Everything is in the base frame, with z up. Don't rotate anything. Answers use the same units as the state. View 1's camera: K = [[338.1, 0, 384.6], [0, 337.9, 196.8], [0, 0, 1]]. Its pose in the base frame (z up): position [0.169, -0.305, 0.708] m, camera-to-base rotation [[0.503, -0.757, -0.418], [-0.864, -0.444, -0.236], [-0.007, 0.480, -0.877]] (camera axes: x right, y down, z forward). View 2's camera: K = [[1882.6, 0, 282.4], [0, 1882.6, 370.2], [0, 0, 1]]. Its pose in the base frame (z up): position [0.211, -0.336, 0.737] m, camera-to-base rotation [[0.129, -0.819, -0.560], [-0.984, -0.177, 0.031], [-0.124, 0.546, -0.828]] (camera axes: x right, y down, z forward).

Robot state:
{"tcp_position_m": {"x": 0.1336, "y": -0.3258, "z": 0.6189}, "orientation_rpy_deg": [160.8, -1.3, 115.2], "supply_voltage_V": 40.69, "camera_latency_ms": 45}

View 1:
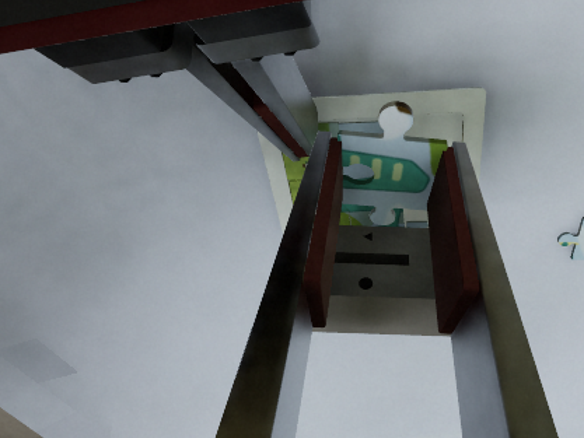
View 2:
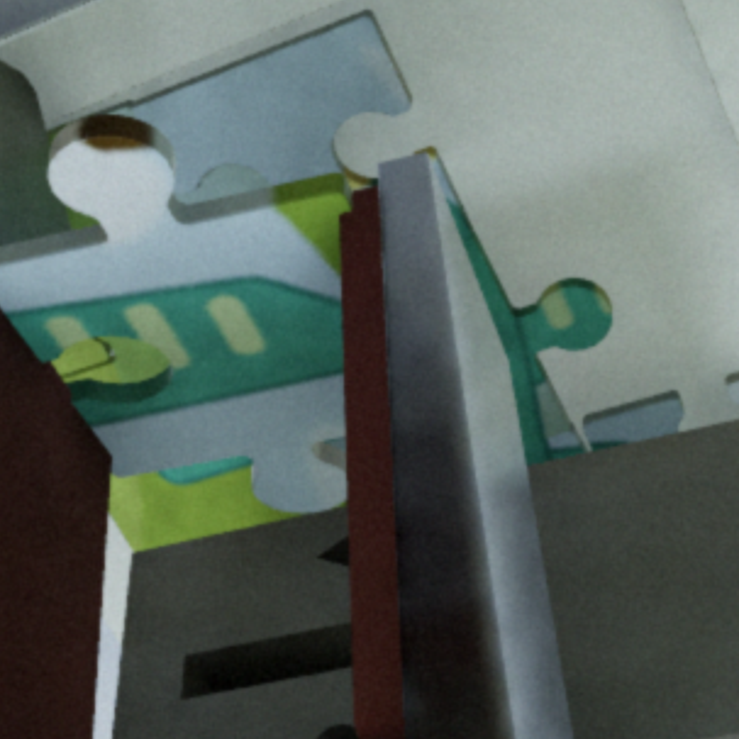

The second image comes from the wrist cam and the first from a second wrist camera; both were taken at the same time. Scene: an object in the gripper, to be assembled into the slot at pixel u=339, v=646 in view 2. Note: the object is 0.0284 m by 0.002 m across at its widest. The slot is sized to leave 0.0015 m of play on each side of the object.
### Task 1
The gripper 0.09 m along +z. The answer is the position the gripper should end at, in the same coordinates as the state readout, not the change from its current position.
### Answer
{"x": 0.1336, "y": -0.3258, "z": 0.7089}

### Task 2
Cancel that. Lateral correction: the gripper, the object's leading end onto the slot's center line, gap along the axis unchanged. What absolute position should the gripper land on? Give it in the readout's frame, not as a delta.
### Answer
{"x": 0.1309, "y": -0.3217, "z": 0.6207}
